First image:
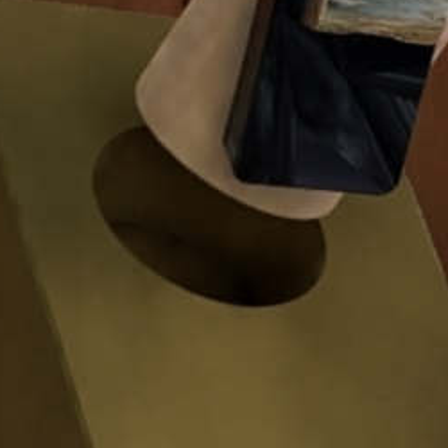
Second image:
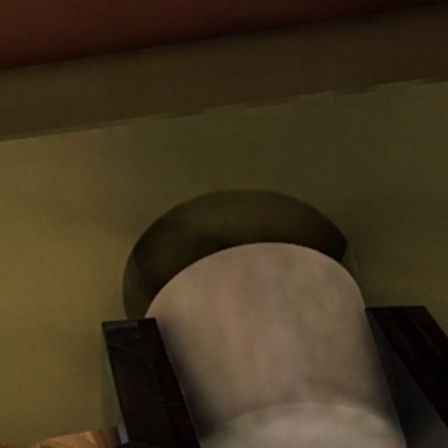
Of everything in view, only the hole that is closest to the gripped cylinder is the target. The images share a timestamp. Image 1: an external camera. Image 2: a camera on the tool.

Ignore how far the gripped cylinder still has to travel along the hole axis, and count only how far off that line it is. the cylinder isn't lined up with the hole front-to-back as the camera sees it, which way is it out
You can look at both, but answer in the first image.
back, away from the camera
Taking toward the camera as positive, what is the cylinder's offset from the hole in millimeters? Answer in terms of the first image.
-1.1 mm
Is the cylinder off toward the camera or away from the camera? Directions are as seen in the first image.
away from the camera
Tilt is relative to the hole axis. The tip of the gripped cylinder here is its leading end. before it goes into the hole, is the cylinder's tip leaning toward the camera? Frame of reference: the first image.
yes
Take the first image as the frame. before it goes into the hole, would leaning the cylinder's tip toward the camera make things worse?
yes
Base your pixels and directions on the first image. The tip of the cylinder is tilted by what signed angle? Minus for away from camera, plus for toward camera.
+12.7°
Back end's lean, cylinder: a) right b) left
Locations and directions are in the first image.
a
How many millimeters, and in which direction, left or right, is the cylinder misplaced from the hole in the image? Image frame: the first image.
1.3 mm, left
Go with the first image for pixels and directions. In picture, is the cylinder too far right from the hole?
No
